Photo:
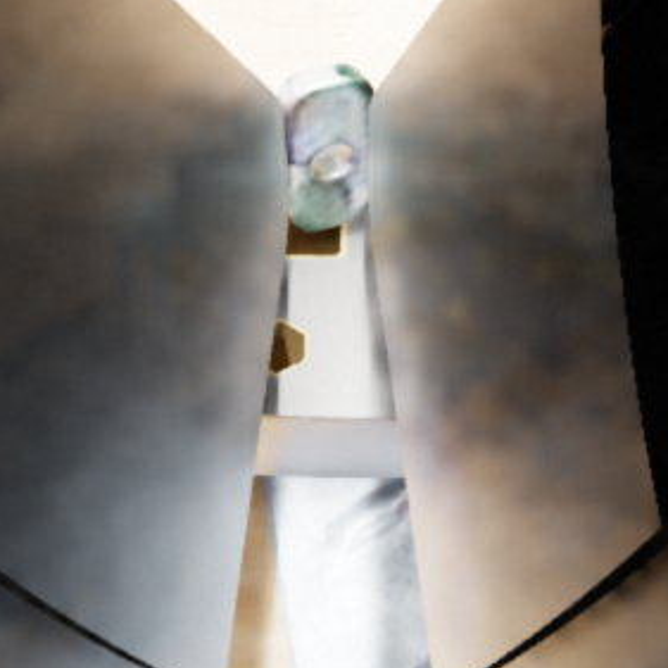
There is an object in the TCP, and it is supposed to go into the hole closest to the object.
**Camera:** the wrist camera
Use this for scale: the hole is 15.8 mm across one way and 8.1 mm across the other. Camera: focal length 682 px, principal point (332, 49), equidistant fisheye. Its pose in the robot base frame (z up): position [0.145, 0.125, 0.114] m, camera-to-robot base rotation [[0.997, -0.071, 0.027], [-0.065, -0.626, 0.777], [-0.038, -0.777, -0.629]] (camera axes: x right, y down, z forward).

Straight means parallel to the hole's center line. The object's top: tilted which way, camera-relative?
Away from the camera.
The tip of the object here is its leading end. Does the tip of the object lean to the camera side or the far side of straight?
It leans to the camera side, by 8°.
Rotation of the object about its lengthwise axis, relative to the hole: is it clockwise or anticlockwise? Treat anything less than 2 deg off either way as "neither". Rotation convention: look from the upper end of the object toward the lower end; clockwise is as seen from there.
anticlockwise
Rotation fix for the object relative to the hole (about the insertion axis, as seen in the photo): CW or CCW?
CW
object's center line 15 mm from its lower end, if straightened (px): (324, 150)
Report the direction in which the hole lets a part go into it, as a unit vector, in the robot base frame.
[0.00, 0.00, -1.00]
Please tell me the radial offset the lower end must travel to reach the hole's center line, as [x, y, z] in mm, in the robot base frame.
[-6.2, -0.7, 0.0]
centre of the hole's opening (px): (288, 233)
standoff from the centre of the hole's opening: 2 mm
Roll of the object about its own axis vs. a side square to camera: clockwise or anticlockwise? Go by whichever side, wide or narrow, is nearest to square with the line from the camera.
anticlockwise
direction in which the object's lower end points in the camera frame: [0.02, 0.86, 0.51]
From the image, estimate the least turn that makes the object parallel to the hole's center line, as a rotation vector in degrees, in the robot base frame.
[8, -2, 0]
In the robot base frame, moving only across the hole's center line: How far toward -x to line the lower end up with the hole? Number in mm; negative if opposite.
6
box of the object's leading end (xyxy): [290, 199, 367, 238]
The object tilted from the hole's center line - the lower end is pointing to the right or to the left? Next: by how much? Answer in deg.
2 deg left
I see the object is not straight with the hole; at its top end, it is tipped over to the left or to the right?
It is tipped to the right.
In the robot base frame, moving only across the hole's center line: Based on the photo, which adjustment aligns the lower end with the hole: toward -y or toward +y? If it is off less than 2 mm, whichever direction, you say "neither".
neither
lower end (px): (329, 218)
